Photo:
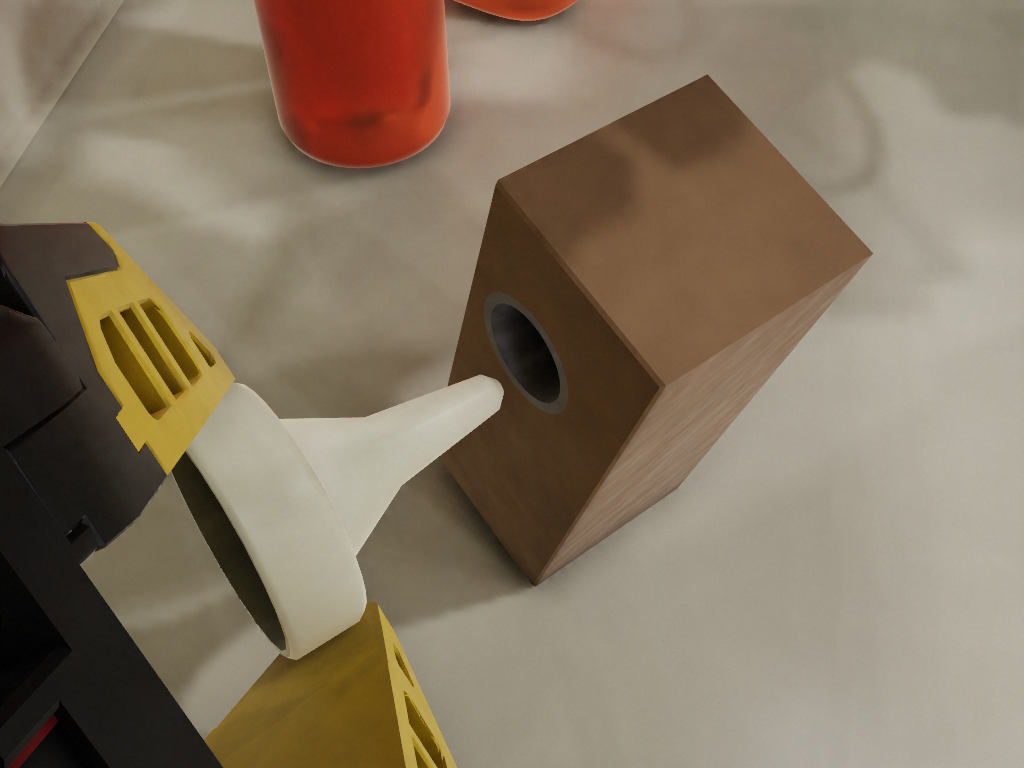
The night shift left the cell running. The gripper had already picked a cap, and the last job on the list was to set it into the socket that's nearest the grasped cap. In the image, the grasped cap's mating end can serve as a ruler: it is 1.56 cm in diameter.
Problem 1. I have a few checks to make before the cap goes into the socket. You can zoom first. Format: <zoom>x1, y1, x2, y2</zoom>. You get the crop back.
<zoom>180, 120, 670, 610</zoom>
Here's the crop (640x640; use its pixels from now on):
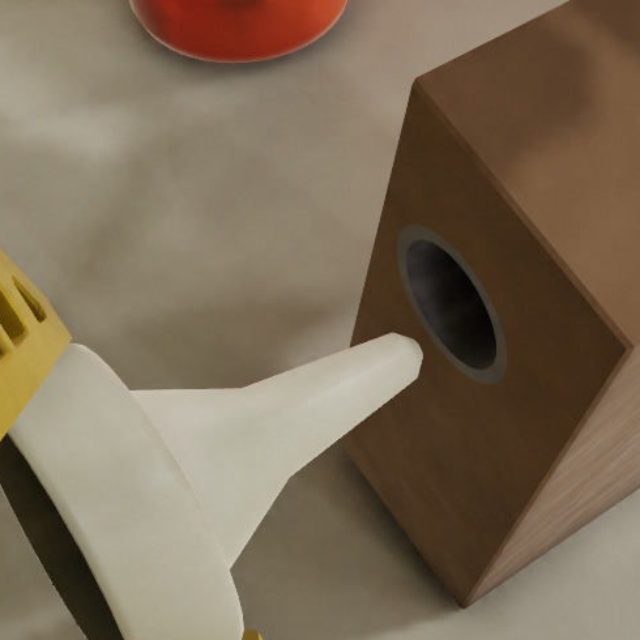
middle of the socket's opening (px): (450, 305)
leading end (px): (415, 348)
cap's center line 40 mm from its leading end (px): (129, 509)
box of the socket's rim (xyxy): [406, 239, 496, 369]
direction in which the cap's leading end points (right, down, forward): [0.80, -0.45, 0.40]
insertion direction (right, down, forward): [0.80, -0.47, 0.38]
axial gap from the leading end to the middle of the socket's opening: 8.3 mm
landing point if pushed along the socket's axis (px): (468, 317)
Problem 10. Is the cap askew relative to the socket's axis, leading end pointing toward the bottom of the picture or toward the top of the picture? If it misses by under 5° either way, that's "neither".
neither
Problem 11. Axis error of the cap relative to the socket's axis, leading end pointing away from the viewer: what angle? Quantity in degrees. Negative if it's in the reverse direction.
1
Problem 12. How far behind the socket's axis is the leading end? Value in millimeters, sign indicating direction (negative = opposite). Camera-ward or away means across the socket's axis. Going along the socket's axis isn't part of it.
-3.0
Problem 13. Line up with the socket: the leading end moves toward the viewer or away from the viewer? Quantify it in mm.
away, 3.0 mm
